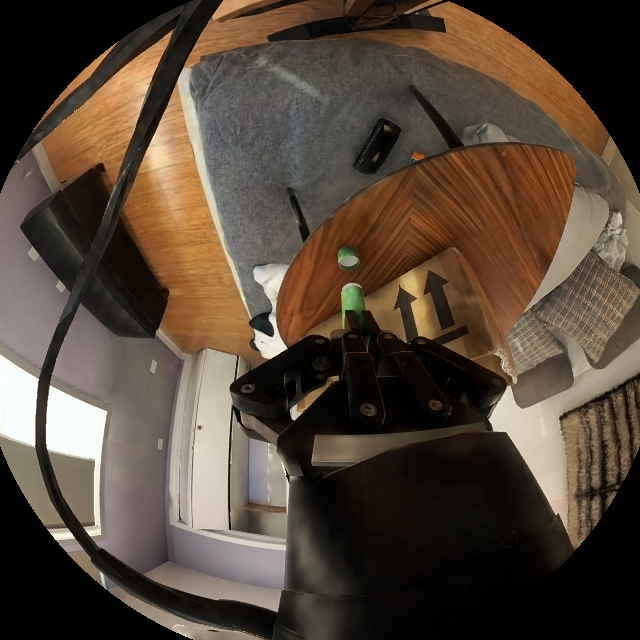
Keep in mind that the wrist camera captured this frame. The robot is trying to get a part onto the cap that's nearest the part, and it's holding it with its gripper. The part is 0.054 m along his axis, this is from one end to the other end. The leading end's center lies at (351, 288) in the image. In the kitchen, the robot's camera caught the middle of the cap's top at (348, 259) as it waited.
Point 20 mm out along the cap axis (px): (350, 276)
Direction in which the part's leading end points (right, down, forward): [0.00, -0.85, 0.53]
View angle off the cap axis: 43 deg
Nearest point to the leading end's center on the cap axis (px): (351, 282)
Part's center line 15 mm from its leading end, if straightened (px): (353, 303)
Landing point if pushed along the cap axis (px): (349, 265)
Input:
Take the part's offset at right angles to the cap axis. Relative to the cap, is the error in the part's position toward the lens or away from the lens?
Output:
Away from the lens
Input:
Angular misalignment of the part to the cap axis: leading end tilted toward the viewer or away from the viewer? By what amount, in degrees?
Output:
1 deg toward
